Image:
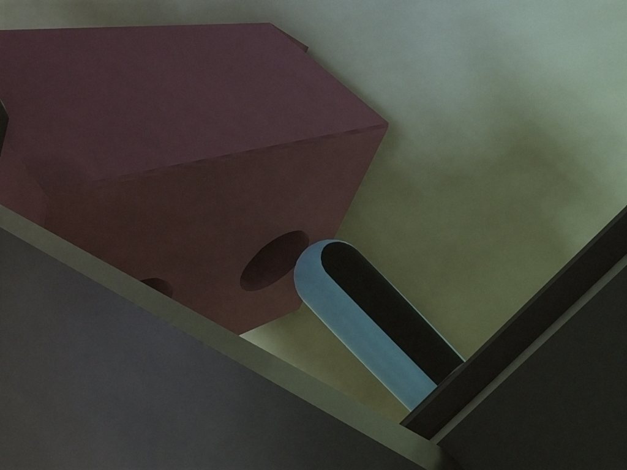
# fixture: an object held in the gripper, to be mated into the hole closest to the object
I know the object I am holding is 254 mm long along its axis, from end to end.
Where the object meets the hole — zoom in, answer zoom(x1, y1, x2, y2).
zoom(190, 120, 520, 450)
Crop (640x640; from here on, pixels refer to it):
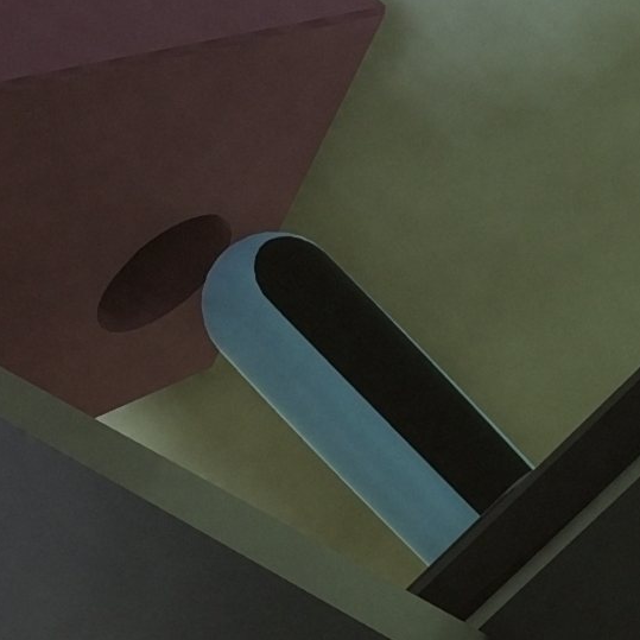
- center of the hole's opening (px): (166, 274)
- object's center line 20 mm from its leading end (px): (366, 400)
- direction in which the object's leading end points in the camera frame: [-0.66, -0.69, 0.29]
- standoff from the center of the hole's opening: 5.7 mm
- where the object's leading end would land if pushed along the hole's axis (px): (192, 216)
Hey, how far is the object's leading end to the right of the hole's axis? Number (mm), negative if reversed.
6.0
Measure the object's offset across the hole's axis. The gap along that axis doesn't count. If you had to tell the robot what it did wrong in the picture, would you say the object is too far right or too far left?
I'd say it's too far right.
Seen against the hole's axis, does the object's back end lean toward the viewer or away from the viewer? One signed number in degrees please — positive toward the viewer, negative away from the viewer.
-8
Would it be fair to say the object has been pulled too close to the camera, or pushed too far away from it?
pulled
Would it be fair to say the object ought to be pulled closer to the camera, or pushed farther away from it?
pushed
